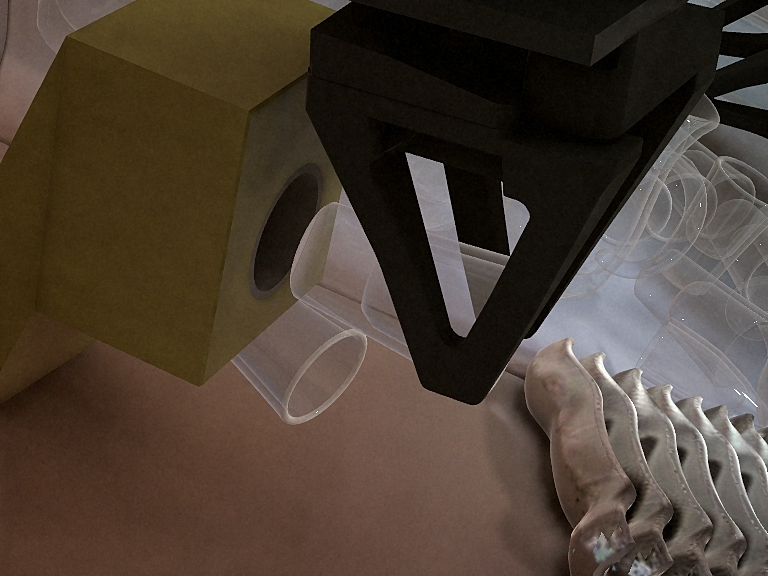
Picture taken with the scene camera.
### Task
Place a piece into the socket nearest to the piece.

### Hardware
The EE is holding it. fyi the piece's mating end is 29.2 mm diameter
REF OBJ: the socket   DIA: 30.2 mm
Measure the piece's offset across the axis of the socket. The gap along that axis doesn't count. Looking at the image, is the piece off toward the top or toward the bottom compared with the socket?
It's off toward the bottom of the image.
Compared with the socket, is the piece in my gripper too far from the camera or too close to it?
It's too far from the camera.
